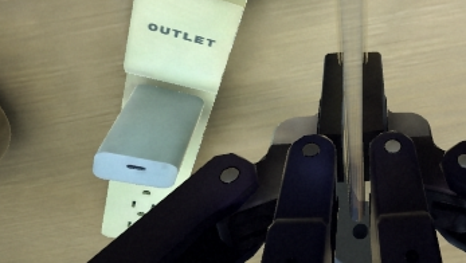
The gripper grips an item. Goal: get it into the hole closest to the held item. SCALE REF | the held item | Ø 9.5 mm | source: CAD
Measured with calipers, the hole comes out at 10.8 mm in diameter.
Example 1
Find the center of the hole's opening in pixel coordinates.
(360, 231)
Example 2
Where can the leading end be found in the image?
(357, 214)
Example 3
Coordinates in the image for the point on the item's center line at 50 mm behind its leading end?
(356, 186)
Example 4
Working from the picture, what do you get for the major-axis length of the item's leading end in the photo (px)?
16 px
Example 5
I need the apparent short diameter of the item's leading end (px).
15 px
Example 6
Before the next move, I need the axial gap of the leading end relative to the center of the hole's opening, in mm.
28.4 mm
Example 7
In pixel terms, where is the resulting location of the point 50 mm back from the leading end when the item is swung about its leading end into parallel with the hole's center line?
(356, 165)
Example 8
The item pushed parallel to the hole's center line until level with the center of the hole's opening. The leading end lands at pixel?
(358, 237)
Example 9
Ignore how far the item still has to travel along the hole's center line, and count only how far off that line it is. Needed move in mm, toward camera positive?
-3.8 mm
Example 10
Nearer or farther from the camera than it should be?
nearer
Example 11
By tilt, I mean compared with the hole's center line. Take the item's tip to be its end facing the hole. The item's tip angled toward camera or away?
away
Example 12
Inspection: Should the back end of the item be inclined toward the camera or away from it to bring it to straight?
The back end should be inclined 14.1° away from the camera.
